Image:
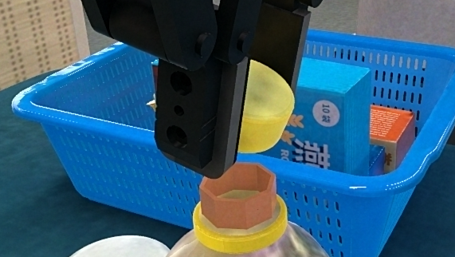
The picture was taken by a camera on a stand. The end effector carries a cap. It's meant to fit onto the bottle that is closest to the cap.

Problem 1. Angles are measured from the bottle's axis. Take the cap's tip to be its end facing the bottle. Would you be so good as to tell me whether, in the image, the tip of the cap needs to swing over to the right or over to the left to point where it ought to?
It needs to swing 20° over to the right.
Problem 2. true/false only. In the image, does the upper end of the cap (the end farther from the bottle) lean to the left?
false
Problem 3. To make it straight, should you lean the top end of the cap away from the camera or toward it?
away
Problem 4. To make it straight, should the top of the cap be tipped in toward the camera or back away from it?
It should be tipped 14 degrees back away from the camera.
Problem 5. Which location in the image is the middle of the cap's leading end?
[233, 120]
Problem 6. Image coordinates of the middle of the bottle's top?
[237, 180]
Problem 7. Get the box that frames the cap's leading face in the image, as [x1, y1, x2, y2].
[185, 88, 280, 155]
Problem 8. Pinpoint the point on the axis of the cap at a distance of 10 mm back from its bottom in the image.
[244, 94]
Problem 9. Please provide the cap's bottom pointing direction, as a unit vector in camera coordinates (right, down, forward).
[-0.34, 0.77, 0.54]
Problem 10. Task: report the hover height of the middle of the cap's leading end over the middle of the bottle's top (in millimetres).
21
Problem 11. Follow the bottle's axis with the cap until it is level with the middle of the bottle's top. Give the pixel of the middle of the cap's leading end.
[238, 181]
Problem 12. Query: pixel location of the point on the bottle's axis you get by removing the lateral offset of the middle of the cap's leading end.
[233, 119]
